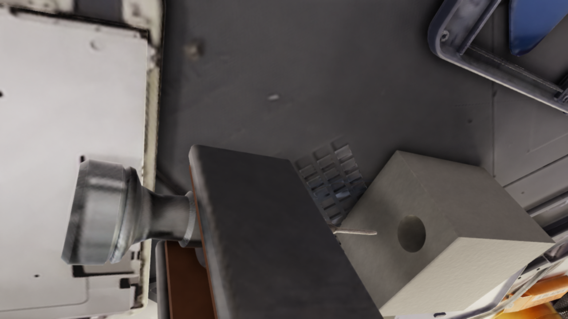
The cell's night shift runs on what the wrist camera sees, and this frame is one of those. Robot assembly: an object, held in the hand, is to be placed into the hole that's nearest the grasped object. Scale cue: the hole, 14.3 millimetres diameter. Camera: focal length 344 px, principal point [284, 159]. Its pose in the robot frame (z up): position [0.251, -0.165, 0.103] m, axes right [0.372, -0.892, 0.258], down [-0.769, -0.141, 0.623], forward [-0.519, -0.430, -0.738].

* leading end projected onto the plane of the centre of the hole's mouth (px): [420, 235]
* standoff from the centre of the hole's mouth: 21.4 mm
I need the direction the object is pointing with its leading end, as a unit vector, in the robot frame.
[-0.08, -1.00, -0.06]
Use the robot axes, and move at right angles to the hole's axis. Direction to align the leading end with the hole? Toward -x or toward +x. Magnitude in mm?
-x, 3.1 mm
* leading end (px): [376, 232]
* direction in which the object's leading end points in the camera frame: [0.84, 0.17, 0.51]
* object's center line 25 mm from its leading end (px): [320, 228]
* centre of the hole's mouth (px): [410, 233]
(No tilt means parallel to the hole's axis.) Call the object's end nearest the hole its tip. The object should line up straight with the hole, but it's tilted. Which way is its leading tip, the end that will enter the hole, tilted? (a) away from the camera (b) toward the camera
a
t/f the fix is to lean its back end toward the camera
false
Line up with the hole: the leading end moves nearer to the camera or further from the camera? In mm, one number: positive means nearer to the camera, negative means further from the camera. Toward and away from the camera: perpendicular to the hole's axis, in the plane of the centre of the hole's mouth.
-4.7
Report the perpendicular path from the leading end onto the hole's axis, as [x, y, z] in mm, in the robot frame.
[-3.1, 0.0, -3.6]
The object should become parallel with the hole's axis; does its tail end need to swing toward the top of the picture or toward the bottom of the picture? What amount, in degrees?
down, 0.7°
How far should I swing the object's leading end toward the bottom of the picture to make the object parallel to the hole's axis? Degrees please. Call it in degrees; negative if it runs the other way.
-0.7
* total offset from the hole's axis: 4.7 mm
